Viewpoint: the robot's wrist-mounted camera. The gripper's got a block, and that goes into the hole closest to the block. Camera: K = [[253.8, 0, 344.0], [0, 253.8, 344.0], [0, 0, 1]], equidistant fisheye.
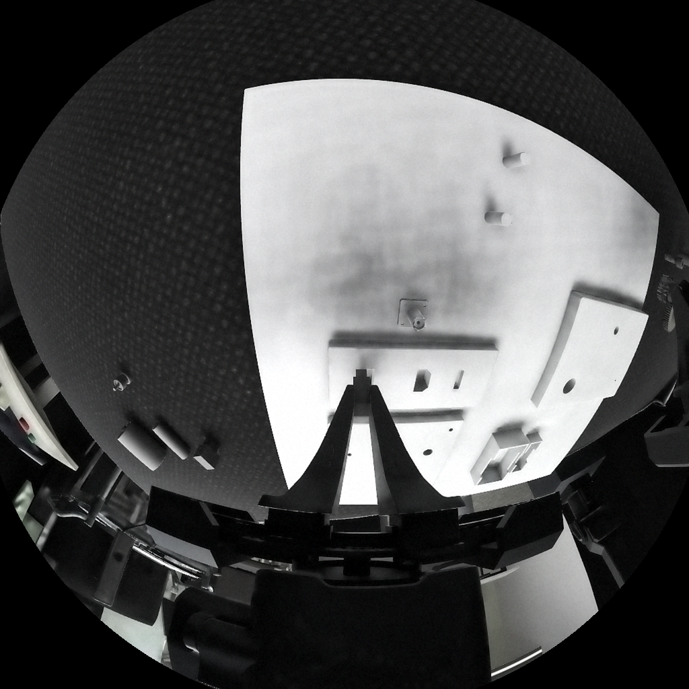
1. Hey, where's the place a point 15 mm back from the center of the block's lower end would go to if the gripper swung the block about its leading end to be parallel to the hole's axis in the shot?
(362,396)
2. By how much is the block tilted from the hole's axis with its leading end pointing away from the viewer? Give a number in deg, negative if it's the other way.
-0.1
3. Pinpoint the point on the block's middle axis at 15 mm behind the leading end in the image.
(361,397)
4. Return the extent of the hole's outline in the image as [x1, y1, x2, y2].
[361, 368, 375, 392]
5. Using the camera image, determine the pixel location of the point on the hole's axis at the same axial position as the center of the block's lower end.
(368,386)
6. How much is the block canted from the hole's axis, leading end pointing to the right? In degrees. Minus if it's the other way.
1.2
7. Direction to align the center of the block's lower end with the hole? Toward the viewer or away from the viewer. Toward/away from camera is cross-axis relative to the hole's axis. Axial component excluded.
Away
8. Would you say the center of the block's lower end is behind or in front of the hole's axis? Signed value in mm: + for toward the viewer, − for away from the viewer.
4
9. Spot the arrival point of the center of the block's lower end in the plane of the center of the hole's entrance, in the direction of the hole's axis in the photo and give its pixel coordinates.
(360,376)
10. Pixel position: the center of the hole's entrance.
(368,381)
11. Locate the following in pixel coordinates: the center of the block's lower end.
(361,381)
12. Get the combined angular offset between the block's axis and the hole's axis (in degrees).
1.2
